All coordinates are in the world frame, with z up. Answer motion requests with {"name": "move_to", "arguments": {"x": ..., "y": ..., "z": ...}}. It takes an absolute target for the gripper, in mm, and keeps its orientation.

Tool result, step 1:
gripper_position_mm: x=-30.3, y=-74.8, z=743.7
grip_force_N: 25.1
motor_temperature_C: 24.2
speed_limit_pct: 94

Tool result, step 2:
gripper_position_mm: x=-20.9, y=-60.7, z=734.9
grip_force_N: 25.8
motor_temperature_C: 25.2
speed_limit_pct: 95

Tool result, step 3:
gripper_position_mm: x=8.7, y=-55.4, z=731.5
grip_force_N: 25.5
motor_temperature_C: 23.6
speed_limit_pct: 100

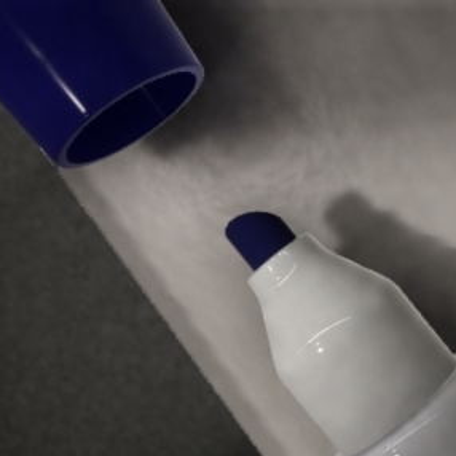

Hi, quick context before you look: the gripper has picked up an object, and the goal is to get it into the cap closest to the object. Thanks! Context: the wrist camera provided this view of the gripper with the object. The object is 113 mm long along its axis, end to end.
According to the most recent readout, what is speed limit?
100%

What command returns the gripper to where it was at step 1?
{"name": "move_to", "arguments": {"x": -30.3, "y": -74.8, "z": 743.7}}
